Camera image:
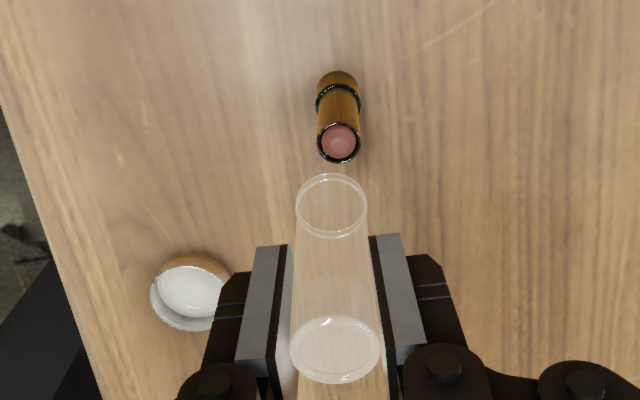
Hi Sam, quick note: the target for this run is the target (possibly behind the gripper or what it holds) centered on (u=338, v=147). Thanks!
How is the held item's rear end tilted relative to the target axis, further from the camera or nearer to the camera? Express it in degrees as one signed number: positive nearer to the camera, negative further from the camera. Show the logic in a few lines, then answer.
Leading end at (331, 203)
50 mm back along its center line: (334, 343)
If it were straight, that would be at (330, 327)
The difference has a component of 16.6 px further from the camera
At about 4.23 px/mm, that's 16.6 / 4.23 = 3.9 mm
Its rear end leans asin(3.9 / 50) = 4° that way, so its leading end points nearer to the camera
Answer: -4
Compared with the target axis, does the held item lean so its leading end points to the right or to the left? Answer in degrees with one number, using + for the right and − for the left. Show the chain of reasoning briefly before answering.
Leading end at (331, 203)
50 mm back along its center line: (334, 343)
If it were straight, that would be at (330, 327)
The difference has a component of 4.6 px to the right
At about 5.35 px/mm, that's 4.6 / 5.35 = 0.9 mm
Its rear end leans asin(0.9 / 50) = 1° that way, so its leading end points to the left
Answer: -1
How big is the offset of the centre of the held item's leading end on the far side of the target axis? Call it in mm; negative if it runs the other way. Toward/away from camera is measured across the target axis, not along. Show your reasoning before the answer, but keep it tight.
Leading end at (331, 203), target at (338, 147)
Gap along the axis ≈ 48.6 mm
Pushed straight on, it lands at (331, 135)
Its miss has a component of 12.1 px nearer to the camera
Scale that way ≈ 2.84 px/mm
Offset = 12.1 / 2.84 = 4.3 mm
Answer: -4.3
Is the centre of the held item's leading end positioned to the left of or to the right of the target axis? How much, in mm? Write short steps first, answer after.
Leading end at (331, 203), target at (338, 147)
Gap along the axis ≈ 48.6 mm
Pushed straight on, it lands at (331, 135)
Its miss has a component of 7.0 px to the left
Scale that way ≈ 3.04 px/mm
Offset = 7.0 / 3.04 = 2.3 mm
Answer: left, 2.3 mm
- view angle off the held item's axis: 32 degrees
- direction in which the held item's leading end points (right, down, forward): [0.00, -0.52, 0.85]
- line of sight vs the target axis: 22 degrees
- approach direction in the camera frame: [0.02, -0.46, 0.89]
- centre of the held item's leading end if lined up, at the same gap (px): (340, 217)
